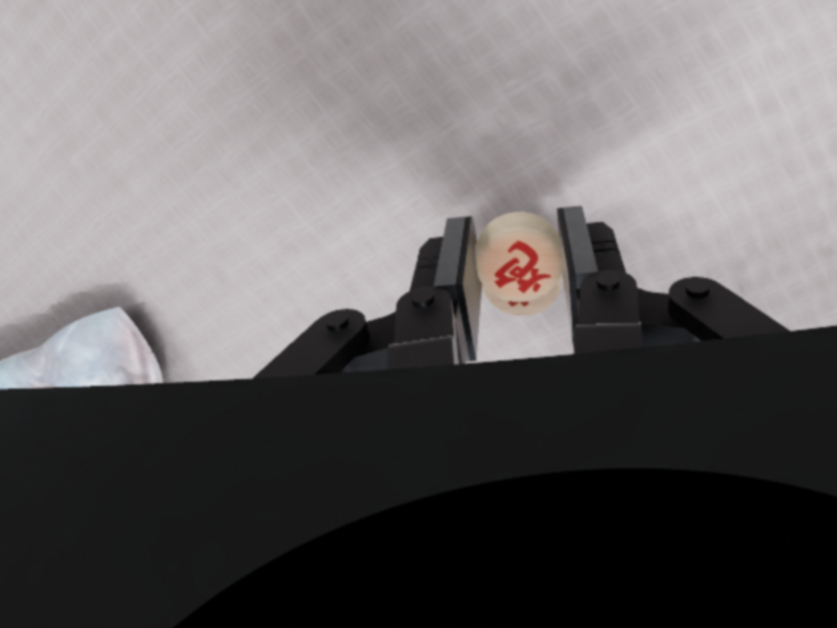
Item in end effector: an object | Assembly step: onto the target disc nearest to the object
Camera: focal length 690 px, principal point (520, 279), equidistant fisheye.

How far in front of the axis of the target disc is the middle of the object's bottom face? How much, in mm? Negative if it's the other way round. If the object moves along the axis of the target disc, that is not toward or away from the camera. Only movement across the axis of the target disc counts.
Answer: 14.3
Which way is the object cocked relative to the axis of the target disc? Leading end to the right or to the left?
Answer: Left
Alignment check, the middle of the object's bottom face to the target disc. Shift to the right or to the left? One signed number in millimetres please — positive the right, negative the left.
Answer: 1.5
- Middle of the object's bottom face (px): (519, 247)
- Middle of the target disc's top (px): (520, 285)
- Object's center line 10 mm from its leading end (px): (519, 265)
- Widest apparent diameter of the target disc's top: 79 px
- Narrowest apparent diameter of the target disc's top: 66 px
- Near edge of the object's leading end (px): (522, 209)
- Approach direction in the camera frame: [0.05, -0.52, 0.85]
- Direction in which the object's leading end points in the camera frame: [-0.02, -0.53, 0.85]
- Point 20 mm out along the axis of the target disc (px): (517, 324)
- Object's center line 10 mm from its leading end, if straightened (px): (517, 265)
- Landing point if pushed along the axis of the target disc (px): (519, 242)
